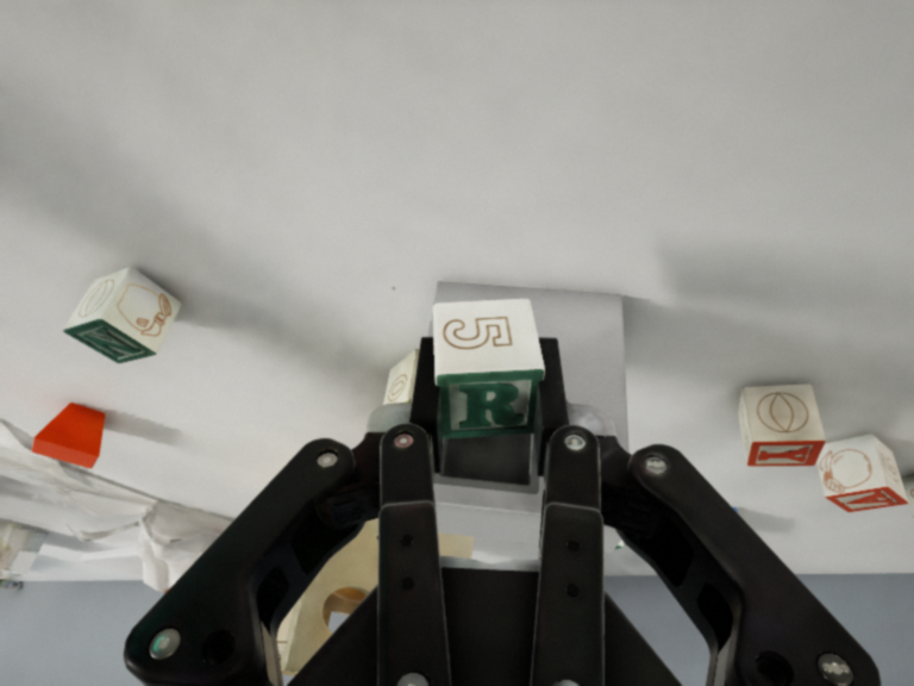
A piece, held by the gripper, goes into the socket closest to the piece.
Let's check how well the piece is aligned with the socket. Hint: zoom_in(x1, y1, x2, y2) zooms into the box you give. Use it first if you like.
zoom_in(400, 310, 620, 530)
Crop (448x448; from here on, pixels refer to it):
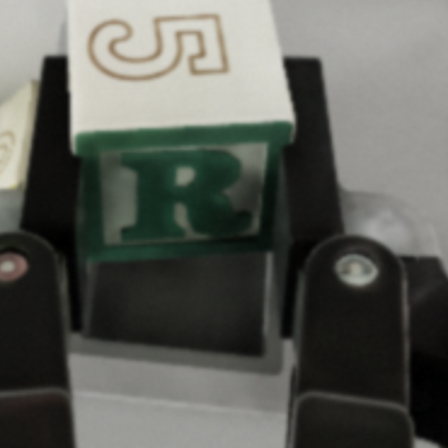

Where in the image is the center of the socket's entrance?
(180,261)

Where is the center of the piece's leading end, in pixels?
(172,183)

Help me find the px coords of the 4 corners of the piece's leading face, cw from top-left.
(75,119), (253,109), (279,254), (80,265)

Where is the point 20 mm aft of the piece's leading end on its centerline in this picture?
(173,97)

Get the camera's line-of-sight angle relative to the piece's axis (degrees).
39

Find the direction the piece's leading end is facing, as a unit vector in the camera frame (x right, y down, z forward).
[0.03, 0.71, 0.70]

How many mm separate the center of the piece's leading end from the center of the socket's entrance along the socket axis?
20 mm

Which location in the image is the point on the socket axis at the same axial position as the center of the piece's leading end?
(181,210)

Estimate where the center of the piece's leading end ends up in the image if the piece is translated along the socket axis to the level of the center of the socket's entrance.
(171,235)

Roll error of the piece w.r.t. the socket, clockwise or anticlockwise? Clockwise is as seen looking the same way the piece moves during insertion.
Anticlockwise

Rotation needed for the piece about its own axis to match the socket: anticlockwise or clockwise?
Clockwise

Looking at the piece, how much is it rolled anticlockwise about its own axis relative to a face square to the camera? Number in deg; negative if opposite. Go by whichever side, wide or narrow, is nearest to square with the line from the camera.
5

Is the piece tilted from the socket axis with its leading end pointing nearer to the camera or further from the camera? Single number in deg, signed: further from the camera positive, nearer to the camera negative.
-12

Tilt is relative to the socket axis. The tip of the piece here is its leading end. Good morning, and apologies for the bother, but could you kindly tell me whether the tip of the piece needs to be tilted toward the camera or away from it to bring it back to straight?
Away

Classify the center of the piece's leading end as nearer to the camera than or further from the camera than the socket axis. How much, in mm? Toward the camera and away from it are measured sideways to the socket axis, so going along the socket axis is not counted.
5 mm further

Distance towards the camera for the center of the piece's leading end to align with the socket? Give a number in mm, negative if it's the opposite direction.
5

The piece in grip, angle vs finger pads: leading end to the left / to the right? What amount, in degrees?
0°

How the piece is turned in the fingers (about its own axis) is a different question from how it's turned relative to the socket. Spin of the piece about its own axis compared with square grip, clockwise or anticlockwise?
Anticlockwise

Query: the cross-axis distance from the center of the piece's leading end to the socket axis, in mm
5
